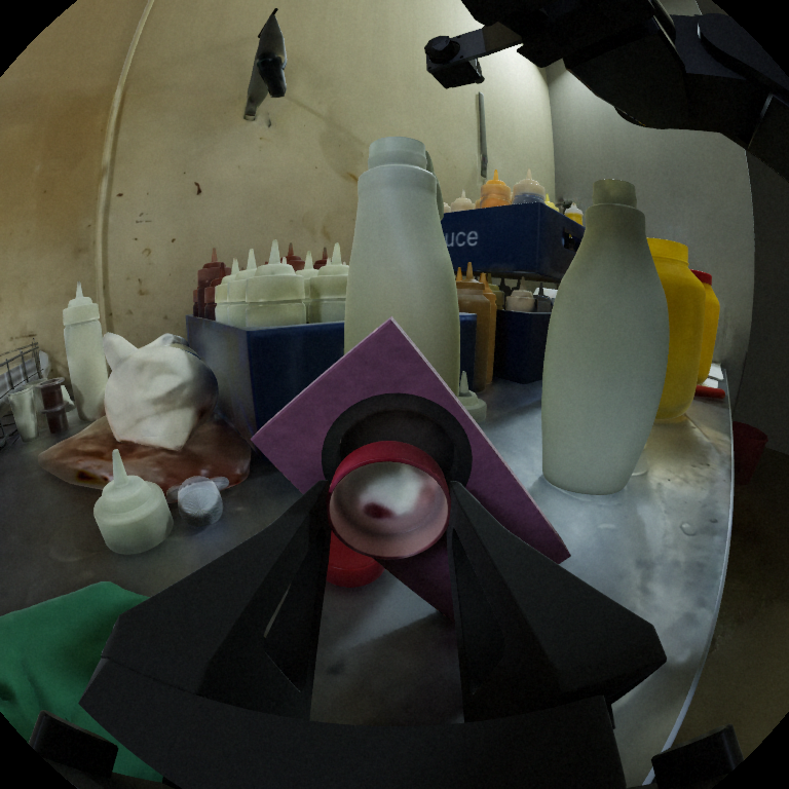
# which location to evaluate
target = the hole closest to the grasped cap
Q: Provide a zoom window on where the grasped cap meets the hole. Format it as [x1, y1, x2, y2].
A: [250, 360, 530, 640]
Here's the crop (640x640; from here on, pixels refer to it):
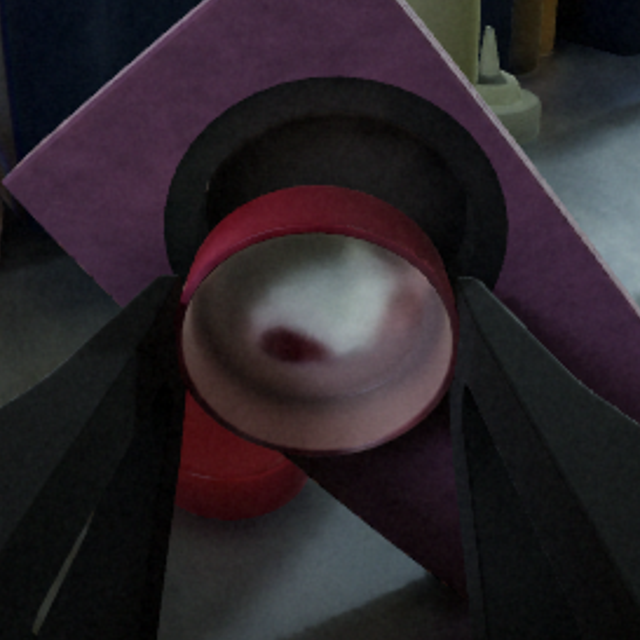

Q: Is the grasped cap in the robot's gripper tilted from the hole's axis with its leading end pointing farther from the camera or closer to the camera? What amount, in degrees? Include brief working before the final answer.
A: Leading end at (318, 296)
10 mm back along its center line: (317, 334)
If it were straight, that would be at (315, 335)
The difference has a component of 0.8 px closer to the camera
At about 5.9 px/mm, that's 0.8 / 5.9 = 0.1 mm
Its back end leans asin(0.1 / 10) = 1° that way, so its leading end points farther from the camera
So: Farther, 1 deg

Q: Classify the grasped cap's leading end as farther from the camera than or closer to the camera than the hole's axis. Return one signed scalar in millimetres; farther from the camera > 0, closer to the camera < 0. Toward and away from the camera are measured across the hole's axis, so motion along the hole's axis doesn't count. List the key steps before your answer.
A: Leading end at (318, 296), hole at (335, 243)
Gap along the axis ≈ 0.2 mm
Pushed straight in, it lands at (318, 295)
Its miss has a component of 53.5 px farther from the camera
Scale that way ≈ 5.9 px/mm
Offset = 53.5 / 5.9 = 9.1 mm
So: 9.1

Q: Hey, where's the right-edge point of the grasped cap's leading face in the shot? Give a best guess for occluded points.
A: (444, 300)

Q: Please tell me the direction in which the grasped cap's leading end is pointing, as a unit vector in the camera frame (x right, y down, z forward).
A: [0.00, -0.28, 0.96]

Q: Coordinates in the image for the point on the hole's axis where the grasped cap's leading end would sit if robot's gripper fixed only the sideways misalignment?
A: (335, 243)
